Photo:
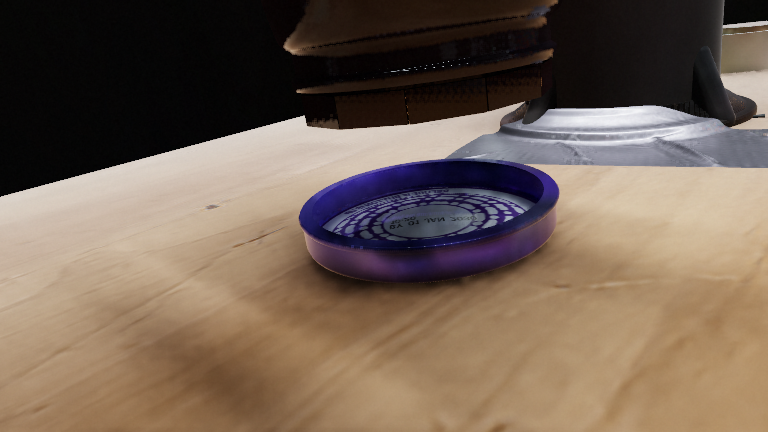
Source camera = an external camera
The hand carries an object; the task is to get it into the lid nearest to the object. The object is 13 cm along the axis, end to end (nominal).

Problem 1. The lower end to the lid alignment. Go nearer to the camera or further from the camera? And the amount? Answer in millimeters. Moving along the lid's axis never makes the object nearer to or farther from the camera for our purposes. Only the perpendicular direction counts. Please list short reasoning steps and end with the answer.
Lower end at (425, 105), lid at (425, 194)
Gap along the axis ≈ 22.9 mm
Pushed straight in, it lands at (435, 192)
Its miss has a component of 0.6 px further from the camera
Scale that way ≈ 1.17 px/mm
Offset = 0.6 / 1.17 = 0.5 mm
Final answer: 0.5 mm nearer
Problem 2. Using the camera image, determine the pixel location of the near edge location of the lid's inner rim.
(428, 239)
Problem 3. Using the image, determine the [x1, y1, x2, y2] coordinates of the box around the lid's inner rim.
[312, 163, 543, 240]
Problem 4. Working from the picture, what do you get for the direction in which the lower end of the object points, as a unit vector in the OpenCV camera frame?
[0.14, 0.93, 0.34]
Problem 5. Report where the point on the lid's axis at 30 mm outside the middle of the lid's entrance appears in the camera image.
(411, 77)
